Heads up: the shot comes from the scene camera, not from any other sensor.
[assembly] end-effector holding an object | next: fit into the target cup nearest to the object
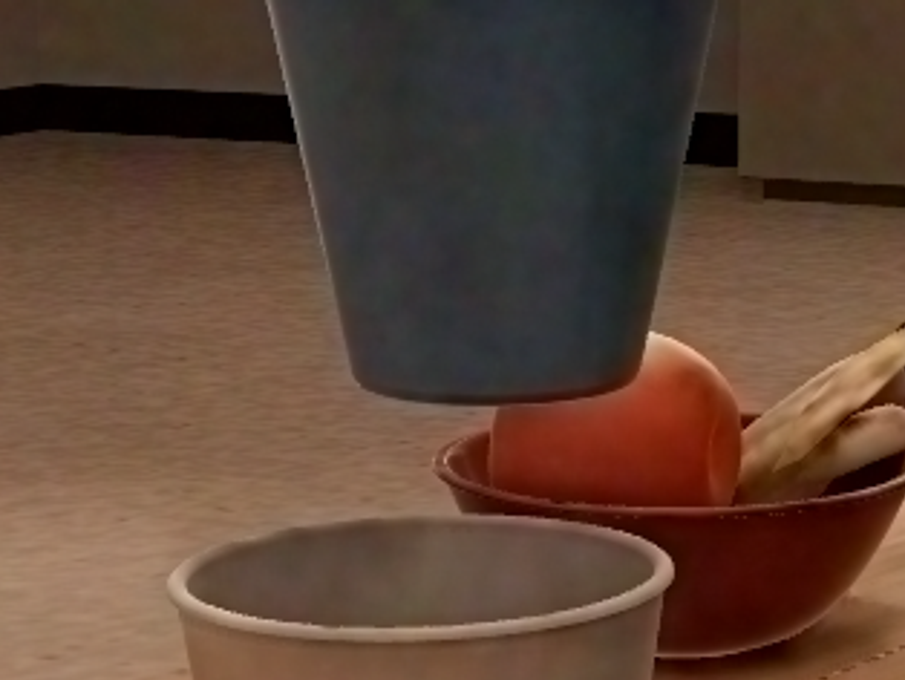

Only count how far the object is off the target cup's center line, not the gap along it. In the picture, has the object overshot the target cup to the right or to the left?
It has overshot to the right.
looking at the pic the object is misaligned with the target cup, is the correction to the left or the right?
to the left
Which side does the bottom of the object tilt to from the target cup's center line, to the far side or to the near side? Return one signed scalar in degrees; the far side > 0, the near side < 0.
-1
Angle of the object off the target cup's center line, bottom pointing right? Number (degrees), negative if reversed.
0
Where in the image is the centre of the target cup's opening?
[421, 569]
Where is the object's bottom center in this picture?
[496, 384]
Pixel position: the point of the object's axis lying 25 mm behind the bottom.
[494, 245]
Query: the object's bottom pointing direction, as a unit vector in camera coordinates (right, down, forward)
[0.02, 0.96, 0.27]
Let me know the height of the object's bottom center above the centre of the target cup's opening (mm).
34.4
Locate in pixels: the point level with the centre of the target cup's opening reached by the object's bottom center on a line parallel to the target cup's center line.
[498, 569]
